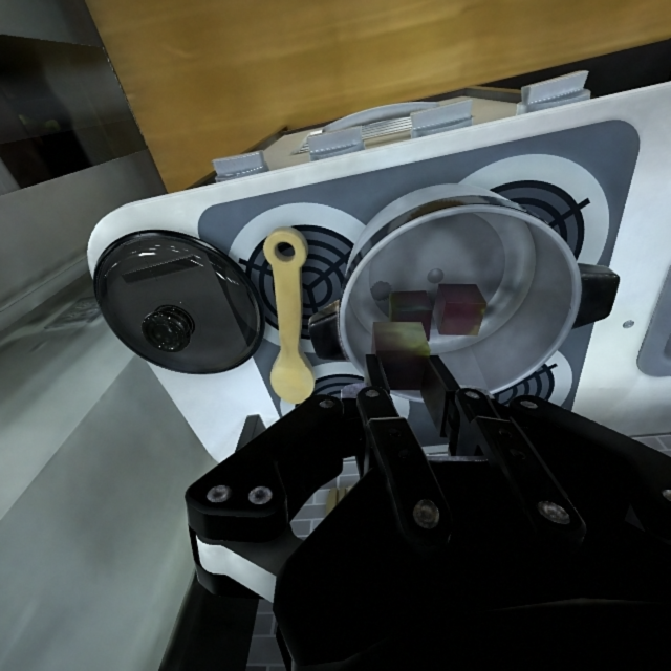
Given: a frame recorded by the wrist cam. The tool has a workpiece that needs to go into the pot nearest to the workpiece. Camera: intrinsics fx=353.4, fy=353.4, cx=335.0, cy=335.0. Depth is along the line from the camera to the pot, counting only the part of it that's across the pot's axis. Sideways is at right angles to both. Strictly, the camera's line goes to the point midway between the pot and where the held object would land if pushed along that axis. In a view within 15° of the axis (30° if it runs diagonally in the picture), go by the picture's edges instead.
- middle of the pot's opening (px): (454, 324)
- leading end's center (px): (395, 341)
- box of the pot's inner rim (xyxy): [344, 213, 574, 400]
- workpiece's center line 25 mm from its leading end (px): (400, 371)
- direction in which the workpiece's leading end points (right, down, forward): [0.03, -0.57, 0.82]
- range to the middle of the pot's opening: 20.0 cm
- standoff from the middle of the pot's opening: 5.7 mm
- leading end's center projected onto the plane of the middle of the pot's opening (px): (394, 334)
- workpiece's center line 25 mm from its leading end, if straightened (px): (399, 372)
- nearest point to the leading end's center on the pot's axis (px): (457, 330)
